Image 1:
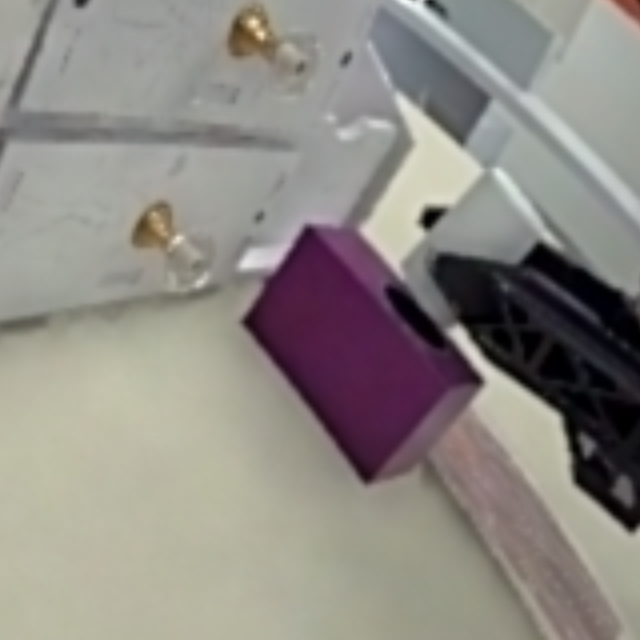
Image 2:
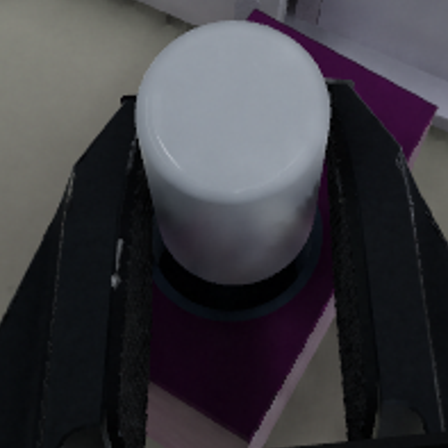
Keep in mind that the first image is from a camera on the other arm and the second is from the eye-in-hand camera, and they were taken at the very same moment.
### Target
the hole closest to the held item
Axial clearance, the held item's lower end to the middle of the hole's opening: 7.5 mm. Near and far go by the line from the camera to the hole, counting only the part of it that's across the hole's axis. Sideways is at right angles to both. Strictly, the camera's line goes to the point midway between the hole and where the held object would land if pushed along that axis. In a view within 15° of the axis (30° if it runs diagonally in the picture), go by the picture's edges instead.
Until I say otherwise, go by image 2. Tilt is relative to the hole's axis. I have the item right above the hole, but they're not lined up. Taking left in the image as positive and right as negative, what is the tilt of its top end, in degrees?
2°
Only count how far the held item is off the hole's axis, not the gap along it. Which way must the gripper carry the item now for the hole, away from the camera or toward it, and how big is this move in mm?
Toward the camera, 1.0 mm.
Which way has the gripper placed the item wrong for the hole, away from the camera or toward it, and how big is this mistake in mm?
Away from the camera, 1.0 mm.
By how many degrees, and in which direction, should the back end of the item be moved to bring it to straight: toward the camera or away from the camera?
7°, away from the camera
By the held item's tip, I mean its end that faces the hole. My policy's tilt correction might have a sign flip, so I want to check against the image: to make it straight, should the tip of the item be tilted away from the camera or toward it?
The tip should be tilted toward the camera.
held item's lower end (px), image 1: (427, 295)
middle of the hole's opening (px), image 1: (415, 317)
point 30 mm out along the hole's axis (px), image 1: (471, 238)
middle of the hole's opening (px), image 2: (232, 230)
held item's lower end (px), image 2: (236, 205)
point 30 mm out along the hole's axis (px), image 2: (242, 145)
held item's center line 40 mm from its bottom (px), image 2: (233, 110)
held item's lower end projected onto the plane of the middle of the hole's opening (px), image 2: (234, 223)
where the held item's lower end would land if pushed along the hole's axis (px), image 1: (413, 314)
